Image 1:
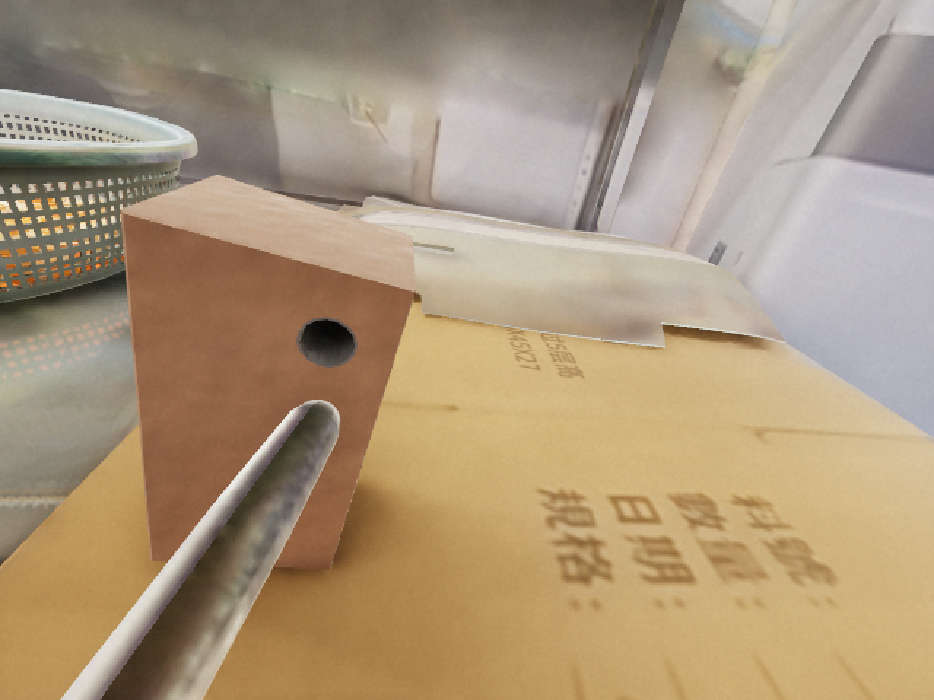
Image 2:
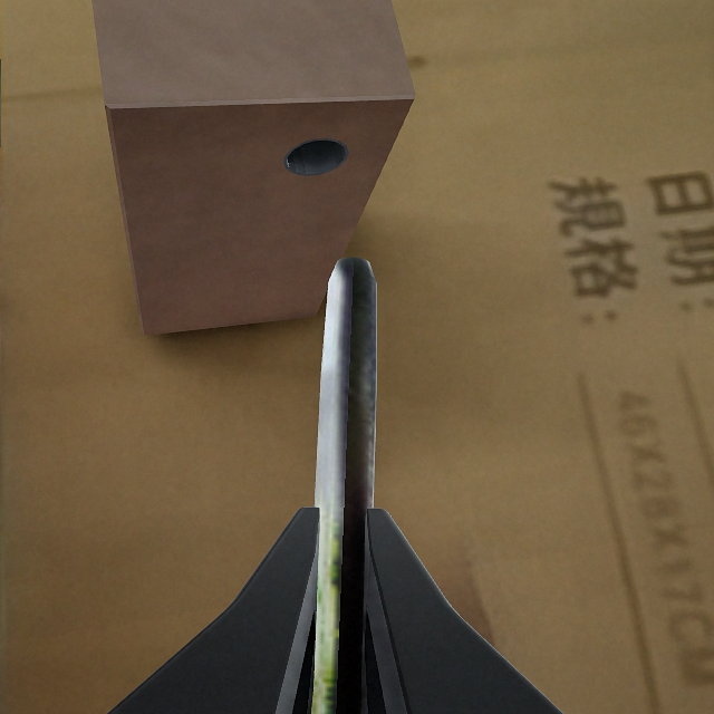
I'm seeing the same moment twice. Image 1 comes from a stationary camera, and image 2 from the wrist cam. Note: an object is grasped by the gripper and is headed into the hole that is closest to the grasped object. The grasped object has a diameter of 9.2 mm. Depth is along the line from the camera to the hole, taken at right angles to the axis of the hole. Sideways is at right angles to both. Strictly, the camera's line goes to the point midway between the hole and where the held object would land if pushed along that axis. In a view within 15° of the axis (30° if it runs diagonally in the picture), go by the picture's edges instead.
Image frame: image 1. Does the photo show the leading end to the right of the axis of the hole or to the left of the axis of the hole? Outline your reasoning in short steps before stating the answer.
Leading end at (322, 412), hole at (327, 343)
Gap along the axis ≈ 21.2 mm
Pushed straight in, it lands at (340, 344)
Its miss has a component of 13.3 px to the right
Scale that way ≈ 5.07 px/mm
Offset = 13.3 / 5.07 = 2.6 mm
Answer: Right
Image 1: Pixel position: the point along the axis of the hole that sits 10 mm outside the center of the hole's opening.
(318, 371)
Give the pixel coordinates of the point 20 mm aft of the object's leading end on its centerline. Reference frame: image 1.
(251, 521)
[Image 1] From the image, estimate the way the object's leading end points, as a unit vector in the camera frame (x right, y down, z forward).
[0.09, -0.50, 0.86]
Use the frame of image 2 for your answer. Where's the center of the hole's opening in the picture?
(316, 157)
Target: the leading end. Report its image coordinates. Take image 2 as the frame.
(353, 261)
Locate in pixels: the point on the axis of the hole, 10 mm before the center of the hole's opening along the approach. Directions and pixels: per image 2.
(326, 206)
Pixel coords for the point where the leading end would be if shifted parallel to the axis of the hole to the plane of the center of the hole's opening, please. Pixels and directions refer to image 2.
(330, 155)
